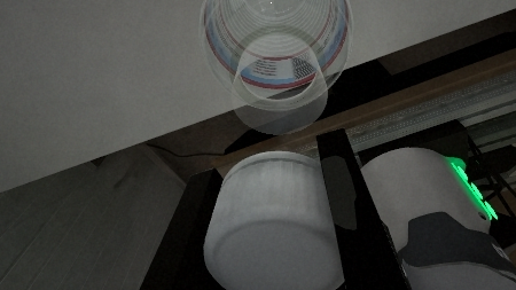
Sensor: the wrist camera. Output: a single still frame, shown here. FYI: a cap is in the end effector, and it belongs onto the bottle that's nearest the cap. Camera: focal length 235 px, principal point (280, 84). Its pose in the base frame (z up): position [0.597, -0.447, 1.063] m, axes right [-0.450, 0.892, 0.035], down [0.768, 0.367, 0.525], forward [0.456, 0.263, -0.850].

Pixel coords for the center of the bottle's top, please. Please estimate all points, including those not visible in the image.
(278, 73)
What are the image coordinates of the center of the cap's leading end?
(280, 199)
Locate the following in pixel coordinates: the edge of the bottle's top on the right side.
(327, 71)
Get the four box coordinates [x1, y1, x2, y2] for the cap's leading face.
[220, 151, 340, 240]
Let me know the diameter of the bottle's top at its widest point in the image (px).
99
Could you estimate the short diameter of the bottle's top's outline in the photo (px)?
86
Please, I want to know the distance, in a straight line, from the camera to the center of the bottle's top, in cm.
7.1 cm
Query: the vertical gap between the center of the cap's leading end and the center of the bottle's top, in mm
29.3
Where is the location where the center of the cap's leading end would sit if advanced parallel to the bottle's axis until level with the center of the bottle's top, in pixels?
(277, 119)
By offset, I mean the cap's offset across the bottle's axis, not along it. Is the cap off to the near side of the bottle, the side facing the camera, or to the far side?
far
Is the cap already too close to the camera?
No
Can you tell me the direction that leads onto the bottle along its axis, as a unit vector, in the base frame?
[0.00, 0.00, -1.00]
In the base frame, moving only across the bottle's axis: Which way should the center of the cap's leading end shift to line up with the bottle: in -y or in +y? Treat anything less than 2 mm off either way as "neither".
-y
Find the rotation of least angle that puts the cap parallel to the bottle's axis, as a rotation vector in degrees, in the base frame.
[-7, 7, 0]
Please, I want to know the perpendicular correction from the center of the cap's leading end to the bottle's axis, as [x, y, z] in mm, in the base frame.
[-16.1, -7.6, 0.0]
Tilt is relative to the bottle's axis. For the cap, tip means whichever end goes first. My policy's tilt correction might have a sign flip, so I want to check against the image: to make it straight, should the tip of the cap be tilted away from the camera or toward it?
The tip should be tilted toward the camera.
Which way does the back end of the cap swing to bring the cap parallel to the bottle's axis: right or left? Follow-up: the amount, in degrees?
2.8 degrees right
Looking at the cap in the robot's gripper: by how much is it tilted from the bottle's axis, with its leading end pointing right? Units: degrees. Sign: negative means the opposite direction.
2.8
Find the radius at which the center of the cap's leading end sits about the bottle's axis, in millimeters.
17.8
